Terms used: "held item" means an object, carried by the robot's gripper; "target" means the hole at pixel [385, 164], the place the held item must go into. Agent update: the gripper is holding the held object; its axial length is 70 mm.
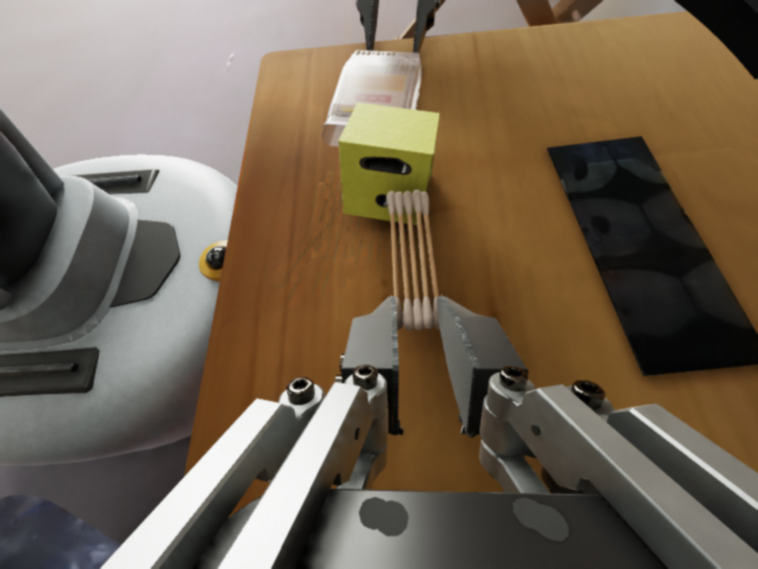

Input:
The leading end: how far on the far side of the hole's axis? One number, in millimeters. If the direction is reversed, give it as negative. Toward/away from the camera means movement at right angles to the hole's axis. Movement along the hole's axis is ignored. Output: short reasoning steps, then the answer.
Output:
Leading end at (407, 190), hole at (385, 164)
Gap along the axis ≈ 6.6 mm
Pushed straight in, it lands at (408, 182)
Its miss has a component of 11.8 px farther from the camera
Scale that way ≈ 1.78 px/mm
Offset = 11.8 / 1.78 = 6.6 mm
Answer: 6.6
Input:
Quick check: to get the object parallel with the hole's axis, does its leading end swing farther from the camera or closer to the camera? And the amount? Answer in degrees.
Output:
12° farther
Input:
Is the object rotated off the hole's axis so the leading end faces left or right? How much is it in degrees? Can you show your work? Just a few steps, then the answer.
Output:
Leading end at (407, 190)
50 mm back along its center line: (415, 285)
If it were straight, that would be at (390, 268)
The difference has a component of 30.0 px right
At about 2.42 px/mm, that's 30.0 / 2.42 = 12.4 mm
Its back end leans asin(12.4 / 50) = 14° that way, so its leading end points left
Answer: 14° left
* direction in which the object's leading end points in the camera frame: [-0.03, -0.92, 0.39]
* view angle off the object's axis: 51°
